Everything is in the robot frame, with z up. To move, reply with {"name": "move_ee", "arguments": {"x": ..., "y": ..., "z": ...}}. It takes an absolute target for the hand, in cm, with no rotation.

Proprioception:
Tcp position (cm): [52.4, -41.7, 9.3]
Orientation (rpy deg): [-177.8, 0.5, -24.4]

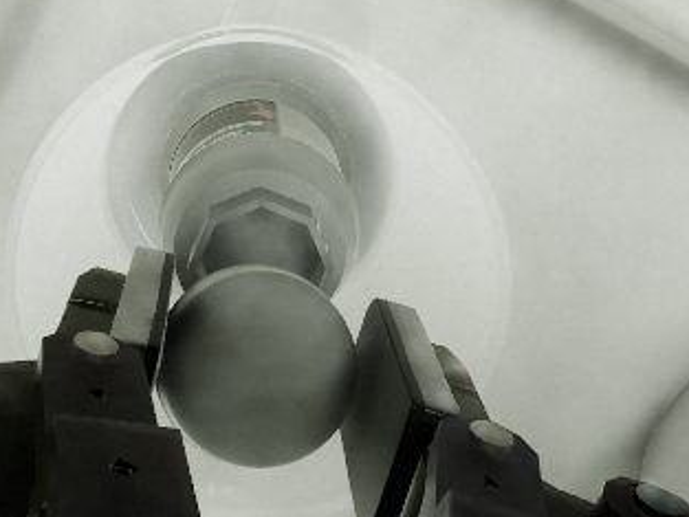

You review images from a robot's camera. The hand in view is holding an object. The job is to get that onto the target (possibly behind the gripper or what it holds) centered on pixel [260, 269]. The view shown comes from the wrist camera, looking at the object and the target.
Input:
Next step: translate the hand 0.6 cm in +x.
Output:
{"name": "move_ee", "arguments": {"x": 53.0, "y": -41.7, "z": 9.3}}
